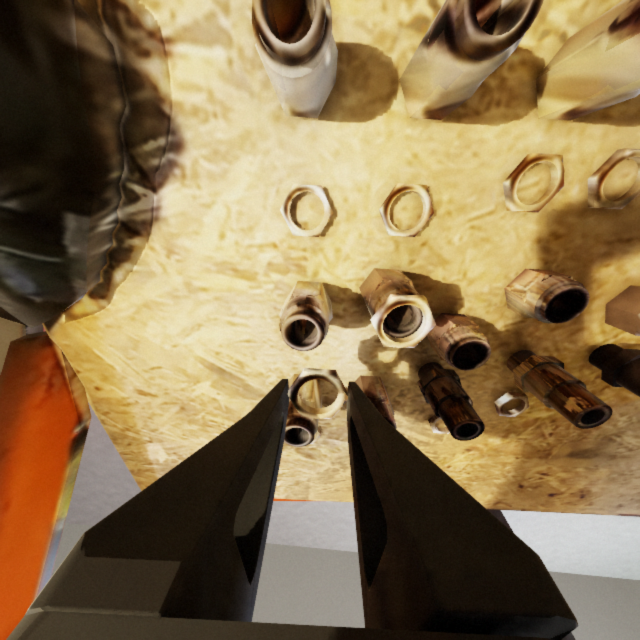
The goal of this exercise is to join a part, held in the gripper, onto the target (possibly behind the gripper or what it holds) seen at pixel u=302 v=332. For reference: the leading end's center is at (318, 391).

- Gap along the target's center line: 12.9 mm
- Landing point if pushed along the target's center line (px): (318, 374)
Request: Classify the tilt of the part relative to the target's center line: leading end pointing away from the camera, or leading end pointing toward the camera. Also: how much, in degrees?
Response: Away, 7°
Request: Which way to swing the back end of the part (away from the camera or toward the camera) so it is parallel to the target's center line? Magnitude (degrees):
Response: Away, 7°
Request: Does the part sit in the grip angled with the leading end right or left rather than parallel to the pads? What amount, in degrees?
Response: Can't tell exactly from this view: probably between 8° left and 20° right. I'd look again from closer, or from another side.
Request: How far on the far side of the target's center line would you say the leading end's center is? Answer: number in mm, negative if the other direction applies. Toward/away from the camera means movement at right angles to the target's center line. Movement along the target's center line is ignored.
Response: 24.3
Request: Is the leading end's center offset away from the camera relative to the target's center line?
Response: Yes
